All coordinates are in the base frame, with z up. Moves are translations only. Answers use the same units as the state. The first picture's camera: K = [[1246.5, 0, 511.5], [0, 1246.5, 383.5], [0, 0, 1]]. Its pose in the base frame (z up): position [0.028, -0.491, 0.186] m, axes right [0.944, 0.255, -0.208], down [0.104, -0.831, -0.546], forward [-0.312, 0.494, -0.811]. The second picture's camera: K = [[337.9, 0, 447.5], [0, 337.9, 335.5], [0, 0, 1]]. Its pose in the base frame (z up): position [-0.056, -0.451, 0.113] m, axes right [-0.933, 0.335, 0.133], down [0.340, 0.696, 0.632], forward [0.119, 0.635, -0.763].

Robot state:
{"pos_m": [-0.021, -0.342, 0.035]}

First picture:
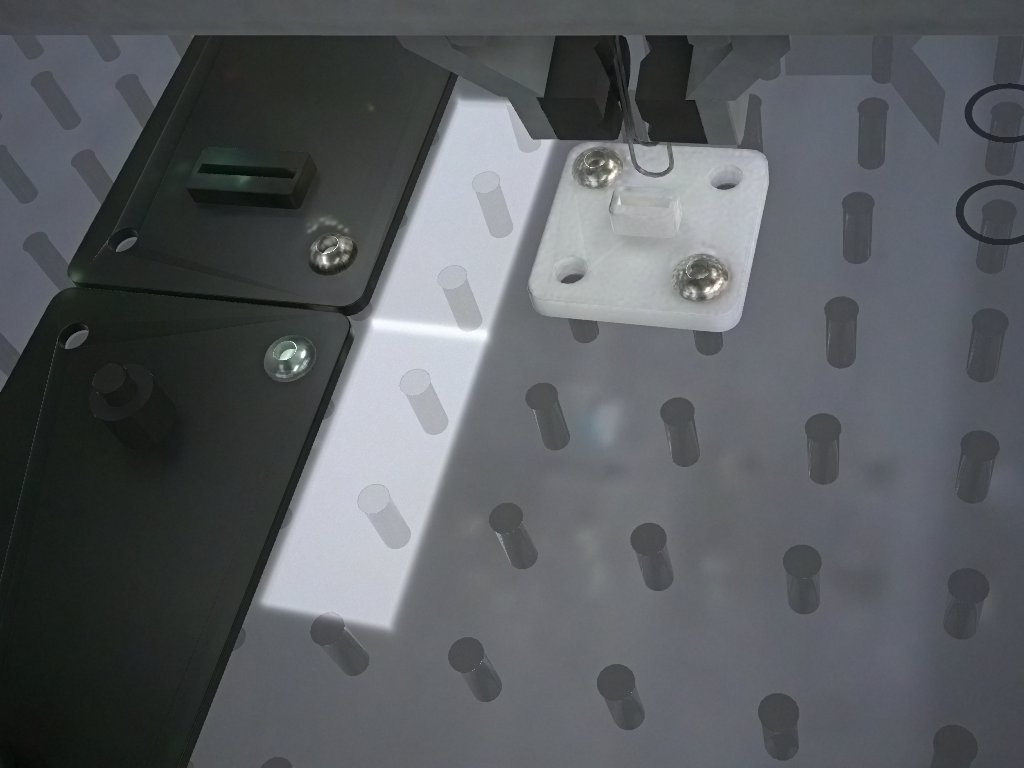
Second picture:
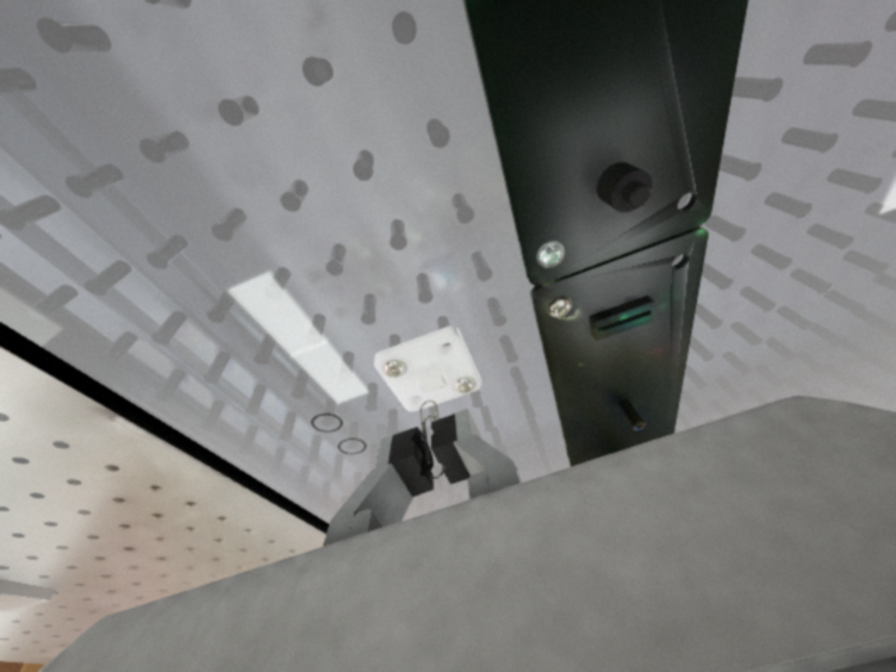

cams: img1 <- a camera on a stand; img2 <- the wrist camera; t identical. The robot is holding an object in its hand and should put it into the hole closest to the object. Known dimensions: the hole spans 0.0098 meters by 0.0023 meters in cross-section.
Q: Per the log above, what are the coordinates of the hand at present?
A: [-0.021, -0.342, 0.035]
